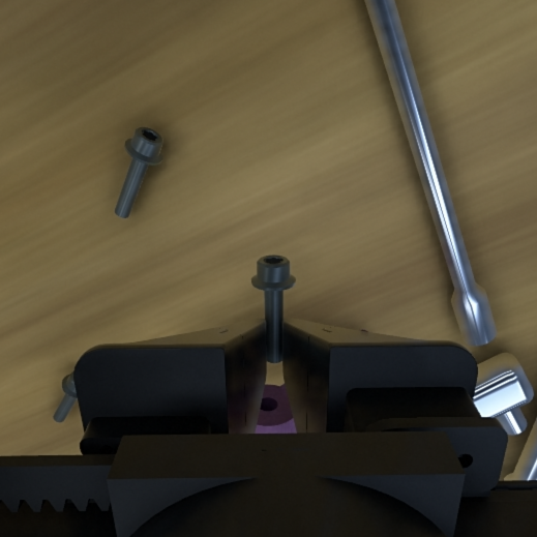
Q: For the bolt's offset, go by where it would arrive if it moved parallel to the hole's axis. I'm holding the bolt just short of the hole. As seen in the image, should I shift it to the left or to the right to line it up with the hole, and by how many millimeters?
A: To the left, 2 mm
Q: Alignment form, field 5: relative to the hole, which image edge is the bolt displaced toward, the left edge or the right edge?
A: Right edge
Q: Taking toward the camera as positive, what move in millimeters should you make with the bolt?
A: -7 mm
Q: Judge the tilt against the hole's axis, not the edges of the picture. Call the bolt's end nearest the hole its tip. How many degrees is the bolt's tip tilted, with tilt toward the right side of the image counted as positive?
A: 2°
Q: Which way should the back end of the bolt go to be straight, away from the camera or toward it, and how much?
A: Toward the camera, 6 degrees.
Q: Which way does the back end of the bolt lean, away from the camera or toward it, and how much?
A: Away from the camera, 6 degrees.
